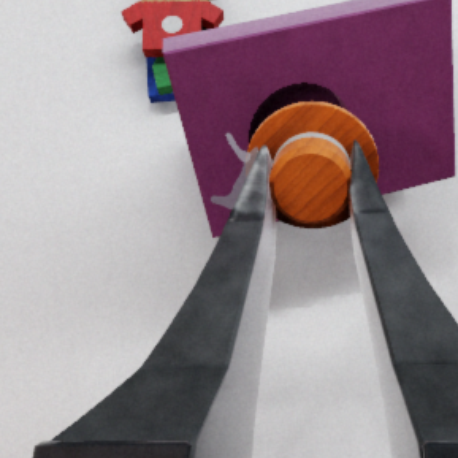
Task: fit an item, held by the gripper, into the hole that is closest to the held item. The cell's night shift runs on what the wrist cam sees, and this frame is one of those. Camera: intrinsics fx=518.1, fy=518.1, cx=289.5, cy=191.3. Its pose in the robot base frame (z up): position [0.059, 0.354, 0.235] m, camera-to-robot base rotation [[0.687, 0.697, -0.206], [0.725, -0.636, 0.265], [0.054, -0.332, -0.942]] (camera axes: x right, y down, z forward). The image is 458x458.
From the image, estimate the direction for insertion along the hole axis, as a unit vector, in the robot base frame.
[-0.61, 0.34, -0.71]

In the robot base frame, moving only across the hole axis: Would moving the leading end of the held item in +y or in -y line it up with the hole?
+y
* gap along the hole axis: 38.8 mm
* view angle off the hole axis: 23°
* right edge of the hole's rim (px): (352, 132)

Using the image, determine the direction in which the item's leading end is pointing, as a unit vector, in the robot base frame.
[-0.42, 0.54, -0.73]
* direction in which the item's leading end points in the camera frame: [0.06, -0.40, 0.92]
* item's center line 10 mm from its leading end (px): (311, 179)
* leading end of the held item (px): (312, 165)
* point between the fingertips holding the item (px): (311, 157)
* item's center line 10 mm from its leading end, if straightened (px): (321, 179)
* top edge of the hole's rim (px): (302, 83)

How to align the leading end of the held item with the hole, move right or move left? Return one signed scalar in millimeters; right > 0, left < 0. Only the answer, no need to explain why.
6.4
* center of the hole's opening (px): (301, 136)
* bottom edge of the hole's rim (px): (301, 184)
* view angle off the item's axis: 20°

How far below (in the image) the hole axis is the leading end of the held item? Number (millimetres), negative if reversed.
-4.6
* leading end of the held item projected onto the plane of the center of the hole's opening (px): (283, 124)

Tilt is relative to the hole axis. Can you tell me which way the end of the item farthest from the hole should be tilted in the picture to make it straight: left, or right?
Right

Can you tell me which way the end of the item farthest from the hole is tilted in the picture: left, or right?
Left
